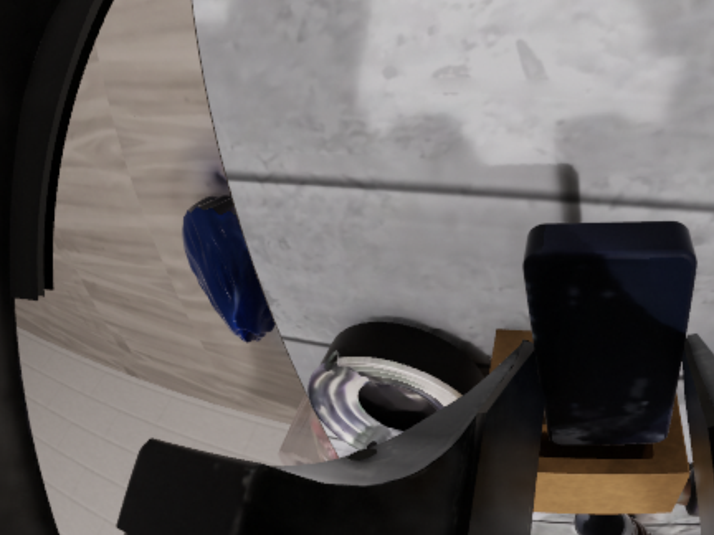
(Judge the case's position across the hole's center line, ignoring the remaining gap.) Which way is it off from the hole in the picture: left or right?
Right
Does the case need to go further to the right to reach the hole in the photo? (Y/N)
N
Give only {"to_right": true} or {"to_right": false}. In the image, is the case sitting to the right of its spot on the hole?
{"to_right": true}
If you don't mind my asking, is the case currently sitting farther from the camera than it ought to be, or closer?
farther
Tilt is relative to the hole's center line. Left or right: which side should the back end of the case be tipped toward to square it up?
Right
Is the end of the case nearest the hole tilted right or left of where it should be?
right
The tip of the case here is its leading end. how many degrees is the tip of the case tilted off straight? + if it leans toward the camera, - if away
-4°
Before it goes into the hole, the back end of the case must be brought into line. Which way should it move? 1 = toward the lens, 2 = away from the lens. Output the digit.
2
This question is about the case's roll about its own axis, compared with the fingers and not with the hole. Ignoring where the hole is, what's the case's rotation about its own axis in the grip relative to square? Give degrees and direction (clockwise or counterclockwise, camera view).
2° counterclockwise
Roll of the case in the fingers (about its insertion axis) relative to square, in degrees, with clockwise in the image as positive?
-2°
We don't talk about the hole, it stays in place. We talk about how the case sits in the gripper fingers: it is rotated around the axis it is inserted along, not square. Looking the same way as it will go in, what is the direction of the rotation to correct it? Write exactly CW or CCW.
CW
